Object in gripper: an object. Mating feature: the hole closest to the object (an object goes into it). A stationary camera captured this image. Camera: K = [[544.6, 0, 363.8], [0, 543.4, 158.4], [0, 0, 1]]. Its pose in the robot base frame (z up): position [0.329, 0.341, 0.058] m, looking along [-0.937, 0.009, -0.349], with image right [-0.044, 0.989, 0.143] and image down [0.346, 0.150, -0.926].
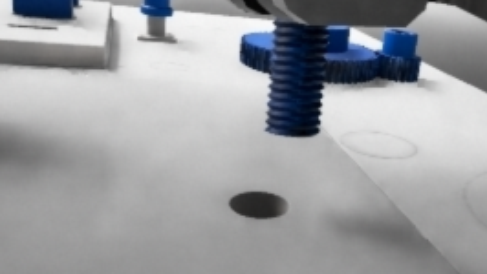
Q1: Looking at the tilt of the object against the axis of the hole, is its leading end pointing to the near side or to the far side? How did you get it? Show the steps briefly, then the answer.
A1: If it were straight, the object would be seen about 71° from end-on
It's seen about 79° from end-on
Its upper end leans 79 - 71 = 8° to the far side, so its leading end points to the near side
Answer: Near side
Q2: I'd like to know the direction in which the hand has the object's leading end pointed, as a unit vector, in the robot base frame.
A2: [0.12, 0.03, -0.99]
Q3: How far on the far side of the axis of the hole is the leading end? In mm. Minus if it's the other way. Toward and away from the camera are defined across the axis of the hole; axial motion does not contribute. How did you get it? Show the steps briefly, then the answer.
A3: Leading end at (292,131), hole at (260,203)
Gap along the axis ≈ 12.0 mm
Pushed straight in, it lands at (284,203)
Its miss has a component of 2.2 px to the far side
Scale that way ≈ 2.85 px/mm
Offset = 2.2 / 2.85 = 0.8 mm
Answer: 0.8
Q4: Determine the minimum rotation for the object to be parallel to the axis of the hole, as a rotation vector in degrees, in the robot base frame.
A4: [-2, 7, 0]
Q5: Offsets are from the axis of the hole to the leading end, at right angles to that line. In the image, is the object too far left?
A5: No
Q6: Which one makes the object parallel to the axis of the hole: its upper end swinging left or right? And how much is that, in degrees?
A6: Right, 1°
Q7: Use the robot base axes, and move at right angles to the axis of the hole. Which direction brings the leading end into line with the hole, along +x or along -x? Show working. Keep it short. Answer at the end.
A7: Move right ≈ -3.8 mm, along [-0.16, 0.99, 0.00]
Move to the far side ≈ -0.8 mm, along [-0.99, -0.16, 0.00]
x: -3.8 × -0.16 + -0.8 × -0.99 = 1.4 mm
Answer: +x
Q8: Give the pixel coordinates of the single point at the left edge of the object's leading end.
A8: (264,129)
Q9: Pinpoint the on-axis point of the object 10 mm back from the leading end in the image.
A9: (298,64)
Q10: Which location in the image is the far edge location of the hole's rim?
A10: (261,191)
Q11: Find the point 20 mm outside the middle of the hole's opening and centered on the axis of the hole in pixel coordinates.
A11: (271,77)
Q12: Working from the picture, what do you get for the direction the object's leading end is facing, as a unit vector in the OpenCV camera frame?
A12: [-0.12, 0.97, 0.23]
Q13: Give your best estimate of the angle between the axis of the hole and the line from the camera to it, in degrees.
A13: 64°
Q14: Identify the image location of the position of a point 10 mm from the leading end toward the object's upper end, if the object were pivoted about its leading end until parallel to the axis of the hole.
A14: (299,65)
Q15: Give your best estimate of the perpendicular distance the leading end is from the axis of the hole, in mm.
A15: 3.9 mm
